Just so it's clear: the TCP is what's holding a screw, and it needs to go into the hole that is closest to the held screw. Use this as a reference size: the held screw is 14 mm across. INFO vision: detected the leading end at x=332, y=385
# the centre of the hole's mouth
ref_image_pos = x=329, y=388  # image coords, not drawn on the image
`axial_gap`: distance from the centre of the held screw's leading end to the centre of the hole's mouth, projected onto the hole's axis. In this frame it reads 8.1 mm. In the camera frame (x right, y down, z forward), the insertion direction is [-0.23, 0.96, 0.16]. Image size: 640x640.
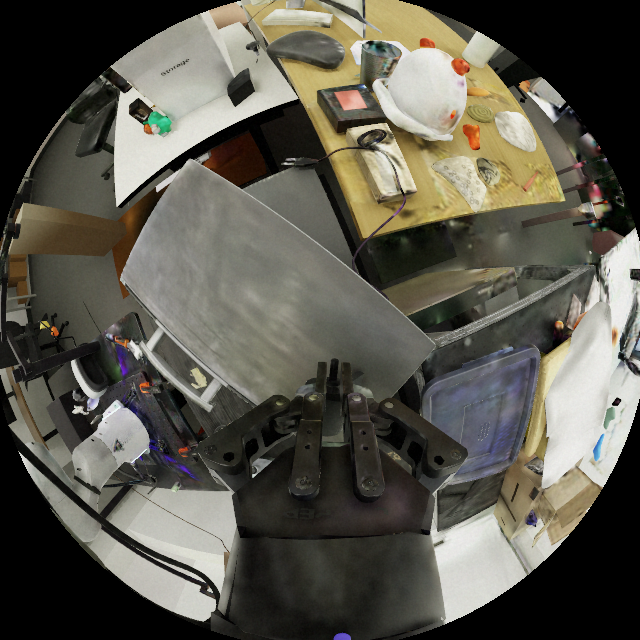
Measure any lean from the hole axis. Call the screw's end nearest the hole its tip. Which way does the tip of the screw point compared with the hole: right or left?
Right

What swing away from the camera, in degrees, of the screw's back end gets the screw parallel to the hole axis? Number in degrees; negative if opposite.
2

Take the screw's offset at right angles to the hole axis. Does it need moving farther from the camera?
Yes.

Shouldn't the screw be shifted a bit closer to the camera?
No

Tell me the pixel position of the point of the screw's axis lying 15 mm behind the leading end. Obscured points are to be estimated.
x=334, y=367

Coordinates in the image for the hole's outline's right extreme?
x=339, y=391

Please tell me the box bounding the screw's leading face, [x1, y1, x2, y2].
[324, 382, 339, 388]

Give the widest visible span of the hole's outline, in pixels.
20

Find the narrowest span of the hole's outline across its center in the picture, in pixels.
8

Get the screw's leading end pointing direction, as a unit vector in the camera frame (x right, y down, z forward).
[-0.08, 0.98, 0.17]

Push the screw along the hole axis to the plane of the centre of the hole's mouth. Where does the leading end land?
x=329, y=394
